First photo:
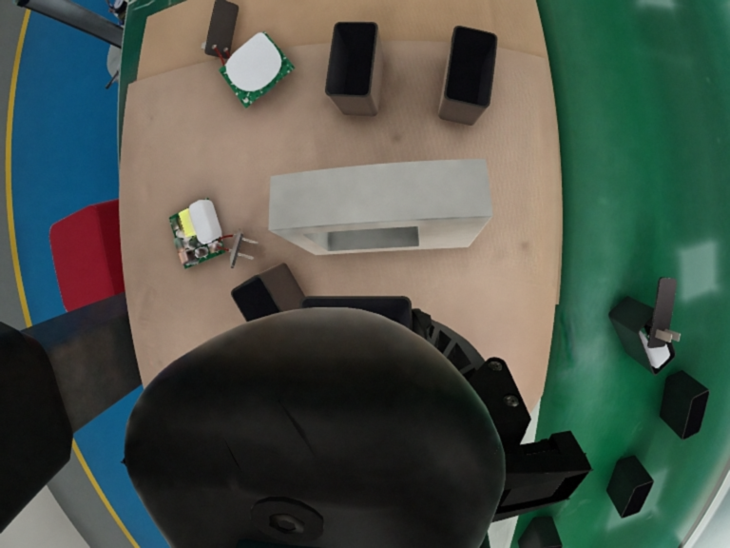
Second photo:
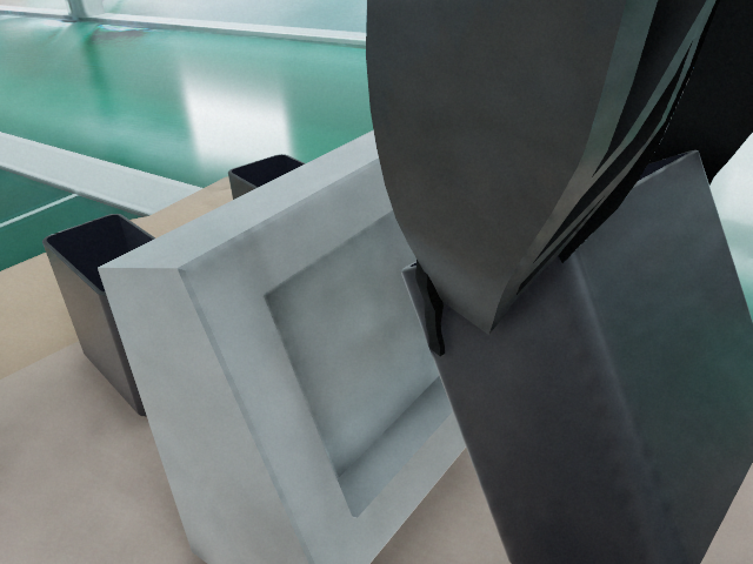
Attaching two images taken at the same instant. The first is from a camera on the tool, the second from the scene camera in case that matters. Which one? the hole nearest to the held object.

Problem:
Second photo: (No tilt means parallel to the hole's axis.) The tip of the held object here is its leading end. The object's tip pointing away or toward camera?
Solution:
away
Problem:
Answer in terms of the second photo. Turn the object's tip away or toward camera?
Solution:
toward
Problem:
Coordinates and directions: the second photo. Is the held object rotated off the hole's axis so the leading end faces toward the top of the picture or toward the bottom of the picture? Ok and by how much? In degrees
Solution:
10 deg down
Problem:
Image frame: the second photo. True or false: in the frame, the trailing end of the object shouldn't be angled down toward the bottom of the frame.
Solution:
False
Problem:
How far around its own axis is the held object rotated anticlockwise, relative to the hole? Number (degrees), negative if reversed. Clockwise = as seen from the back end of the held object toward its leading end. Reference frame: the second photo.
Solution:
-9
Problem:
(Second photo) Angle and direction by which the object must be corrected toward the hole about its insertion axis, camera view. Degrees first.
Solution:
9° counterclockwise
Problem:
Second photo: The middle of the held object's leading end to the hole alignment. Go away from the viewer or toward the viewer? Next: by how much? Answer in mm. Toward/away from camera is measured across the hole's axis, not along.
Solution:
7.3 mm away
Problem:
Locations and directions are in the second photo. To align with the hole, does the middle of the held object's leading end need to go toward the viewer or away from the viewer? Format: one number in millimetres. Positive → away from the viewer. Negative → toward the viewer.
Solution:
7.3
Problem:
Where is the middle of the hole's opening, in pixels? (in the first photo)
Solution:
(366, 240)
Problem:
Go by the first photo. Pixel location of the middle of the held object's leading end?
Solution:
(356, 307)
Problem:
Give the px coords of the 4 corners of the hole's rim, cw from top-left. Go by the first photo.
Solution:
(301, 234), (419, 226), (419, 246), (328, 251)
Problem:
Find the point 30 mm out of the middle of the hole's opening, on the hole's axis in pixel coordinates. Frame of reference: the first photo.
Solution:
(368, 292)
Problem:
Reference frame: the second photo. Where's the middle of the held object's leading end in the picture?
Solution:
(534, 354)
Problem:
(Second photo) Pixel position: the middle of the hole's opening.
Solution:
(399, 338)
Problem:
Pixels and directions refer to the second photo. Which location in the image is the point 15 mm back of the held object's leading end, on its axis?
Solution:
(611, 345)
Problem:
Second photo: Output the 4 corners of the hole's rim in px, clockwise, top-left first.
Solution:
(262, 294), (439, 179), (491, 368), (354, 521)
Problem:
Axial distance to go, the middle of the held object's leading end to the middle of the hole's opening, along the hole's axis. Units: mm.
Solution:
38.1 mm
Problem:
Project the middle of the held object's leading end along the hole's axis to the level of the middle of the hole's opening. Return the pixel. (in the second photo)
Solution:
(378, 338)
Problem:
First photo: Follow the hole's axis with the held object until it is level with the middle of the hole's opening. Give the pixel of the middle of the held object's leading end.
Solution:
(354, 239)
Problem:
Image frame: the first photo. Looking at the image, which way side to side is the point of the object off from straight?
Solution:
Right
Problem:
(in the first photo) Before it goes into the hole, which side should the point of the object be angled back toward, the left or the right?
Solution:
It should be angled back toward the left.
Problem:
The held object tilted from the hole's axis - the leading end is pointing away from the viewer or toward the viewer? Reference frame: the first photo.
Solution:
away
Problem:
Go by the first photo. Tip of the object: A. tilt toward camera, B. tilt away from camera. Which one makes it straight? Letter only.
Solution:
A
